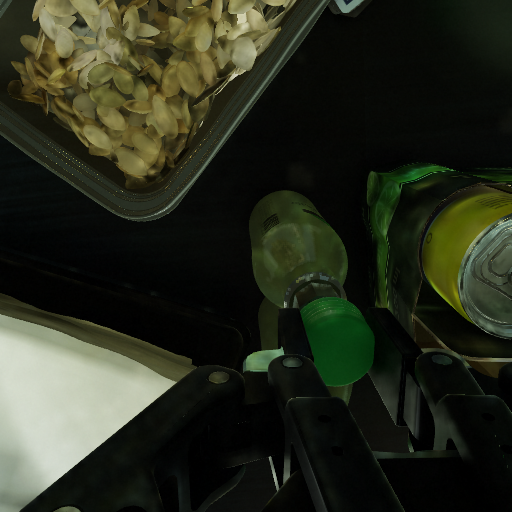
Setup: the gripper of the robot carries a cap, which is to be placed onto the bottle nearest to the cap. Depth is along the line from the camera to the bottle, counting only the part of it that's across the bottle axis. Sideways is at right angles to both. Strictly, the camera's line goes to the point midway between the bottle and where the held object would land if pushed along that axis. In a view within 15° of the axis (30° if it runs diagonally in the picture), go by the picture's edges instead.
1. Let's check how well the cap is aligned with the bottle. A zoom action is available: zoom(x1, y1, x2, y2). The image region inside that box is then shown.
zoom(250, 280, 370, 400)
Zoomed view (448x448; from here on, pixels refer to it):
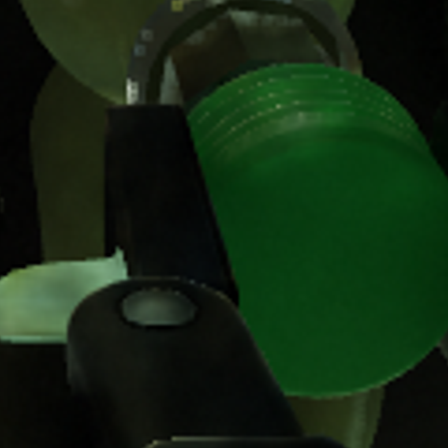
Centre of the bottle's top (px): (271, 151)
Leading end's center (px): (290, 186)
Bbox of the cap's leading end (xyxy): [156, 58, 423, 309]
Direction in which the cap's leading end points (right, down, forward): [-0.04, -0.24, 0.97]
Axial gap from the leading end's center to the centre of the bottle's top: 1.21 cm
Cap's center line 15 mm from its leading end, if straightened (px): (321, 260)
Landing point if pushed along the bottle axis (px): (269, 135)

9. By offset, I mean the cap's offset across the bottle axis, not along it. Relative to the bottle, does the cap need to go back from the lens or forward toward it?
Back from the lens, 1.7 mm.

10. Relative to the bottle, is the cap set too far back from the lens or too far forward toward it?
Too far forward toward the lens, 1.7 mm.

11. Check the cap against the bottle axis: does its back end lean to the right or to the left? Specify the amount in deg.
Right, 1 degree
